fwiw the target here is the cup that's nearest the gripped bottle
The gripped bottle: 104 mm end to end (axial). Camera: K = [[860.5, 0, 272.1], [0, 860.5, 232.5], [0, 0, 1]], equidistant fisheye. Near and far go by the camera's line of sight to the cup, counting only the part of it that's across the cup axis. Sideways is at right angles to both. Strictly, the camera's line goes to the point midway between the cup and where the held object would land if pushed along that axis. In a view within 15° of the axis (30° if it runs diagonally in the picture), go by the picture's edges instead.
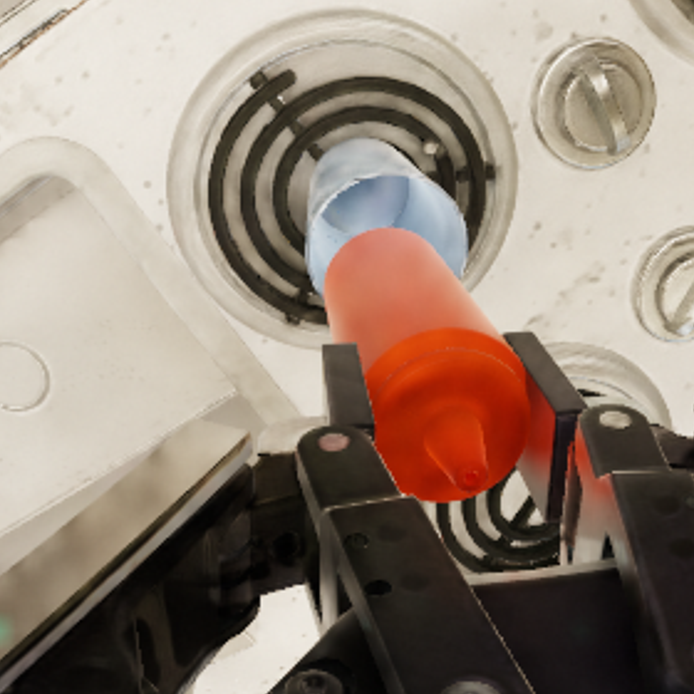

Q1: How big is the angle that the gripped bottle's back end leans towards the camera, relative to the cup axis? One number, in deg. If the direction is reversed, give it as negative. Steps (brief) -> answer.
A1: If it were straight, the gripped bottle would be seen about 24° from end-on
It's seen about 19° from end-on
Its back end leans 24 - 19 = 5° nearer to the camera, so its leading end points further from the camera
Final answer: 5

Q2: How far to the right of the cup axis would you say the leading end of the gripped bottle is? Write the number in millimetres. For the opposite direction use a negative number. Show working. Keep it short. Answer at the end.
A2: Leading end at (384, 286), cup at (388, 251)
Gap along the axis ≈ 21.5 mm
Pushed straight in, it lands at (373, 259)
Its miss has a component of 16.7 px to the left
Scale that way ≈ 3.43 px/mm
Offset = 16.7 / 3.43 = 4.9 mm
Final answer: -4.9

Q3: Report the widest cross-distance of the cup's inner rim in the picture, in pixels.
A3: 156

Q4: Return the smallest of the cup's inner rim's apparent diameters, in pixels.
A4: 145

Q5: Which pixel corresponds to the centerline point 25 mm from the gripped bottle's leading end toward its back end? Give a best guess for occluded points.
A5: (398, 316)

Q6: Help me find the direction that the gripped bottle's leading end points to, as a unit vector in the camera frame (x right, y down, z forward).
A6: [-0.01, -0.23, 0.97]

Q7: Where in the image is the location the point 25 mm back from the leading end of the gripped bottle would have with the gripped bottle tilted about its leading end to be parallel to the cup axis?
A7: (400, 324)
